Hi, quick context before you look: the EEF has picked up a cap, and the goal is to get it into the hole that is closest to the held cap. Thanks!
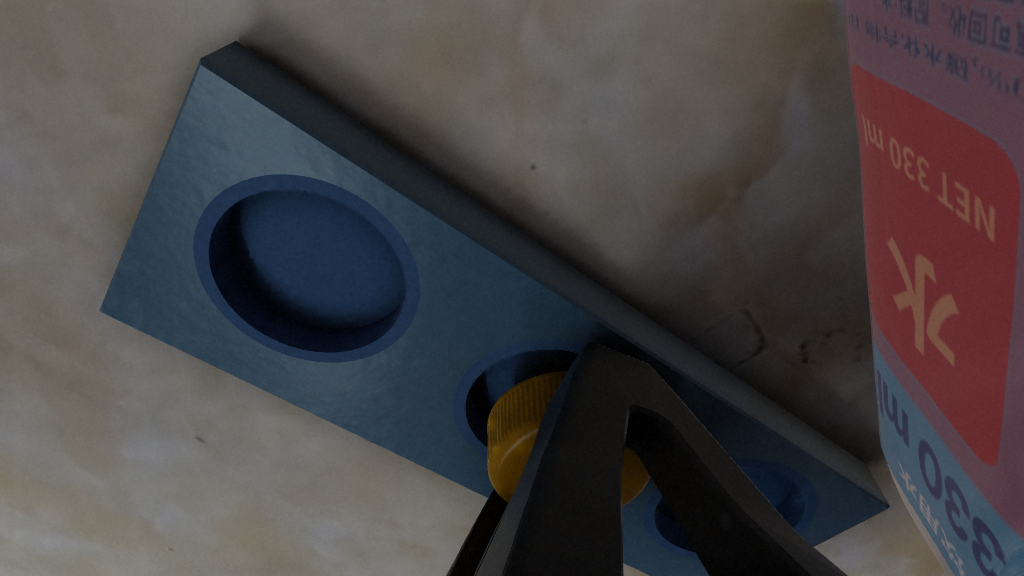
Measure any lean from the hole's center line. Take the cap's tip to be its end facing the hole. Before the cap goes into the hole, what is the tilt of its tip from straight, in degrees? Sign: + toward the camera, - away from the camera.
+2°
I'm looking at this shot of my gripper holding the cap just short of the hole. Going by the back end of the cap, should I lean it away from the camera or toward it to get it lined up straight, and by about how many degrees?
Toward the camera, 2°
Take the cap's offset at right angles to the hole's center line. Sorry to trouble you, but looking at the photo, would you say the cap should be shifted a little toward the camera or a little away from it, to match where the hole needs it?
toward
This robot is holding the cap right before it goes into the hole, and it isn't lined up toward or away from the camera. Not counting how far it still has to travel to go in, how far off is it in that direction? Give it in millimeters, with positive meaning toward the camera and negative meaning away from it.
-2 mm
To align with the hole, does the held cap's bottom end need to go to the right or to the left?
Left
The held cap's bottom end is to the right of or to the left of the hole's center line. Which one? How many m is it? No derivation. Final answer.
Right, 0.003 m
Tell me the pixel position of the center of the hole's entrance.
[548, 413]
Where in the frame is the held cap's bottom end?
[566, 426]
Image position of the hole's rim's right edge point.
[632, 411]
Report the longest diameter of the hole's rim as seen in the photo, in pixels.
167 px
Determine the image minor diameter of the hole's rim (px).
117 px
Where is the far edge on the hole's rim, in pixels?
[551, 466]
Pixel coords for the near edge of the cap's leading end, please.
[564, 370]
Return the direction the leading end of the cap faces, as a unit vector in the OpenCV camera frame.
[0.00, -0.59, 0.81]
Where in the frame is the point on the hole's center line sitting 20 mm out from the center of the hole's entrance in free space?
[550, 506]
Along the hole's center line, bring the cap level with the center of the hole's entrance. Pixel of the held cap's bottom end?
[565, 421]
